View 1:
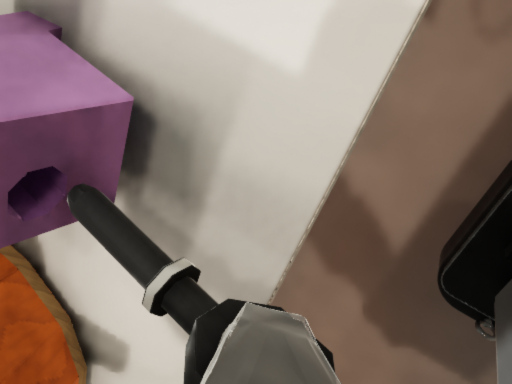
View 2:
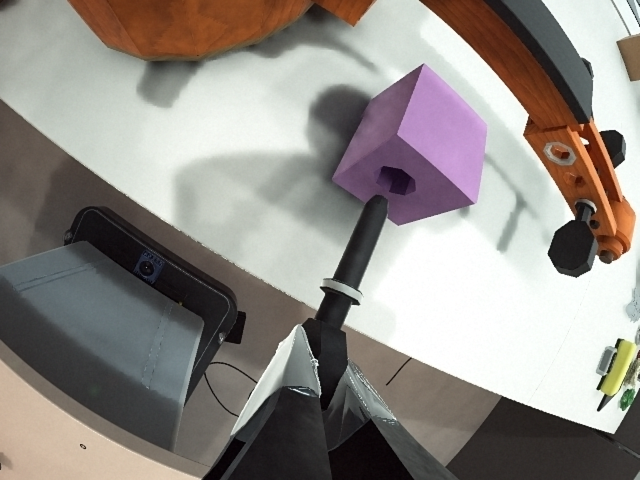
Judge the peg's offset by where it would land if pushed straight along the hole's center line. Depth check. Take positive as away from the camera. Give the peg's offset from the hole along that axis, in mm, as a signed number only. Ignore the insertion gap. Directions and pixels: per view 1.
+2.9
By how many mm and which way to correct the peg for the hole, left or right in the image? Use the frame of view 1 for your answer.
5.6 mm left
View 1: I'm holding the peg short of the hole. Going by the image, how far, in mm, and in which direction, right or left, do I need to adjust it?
5.6 mm, left
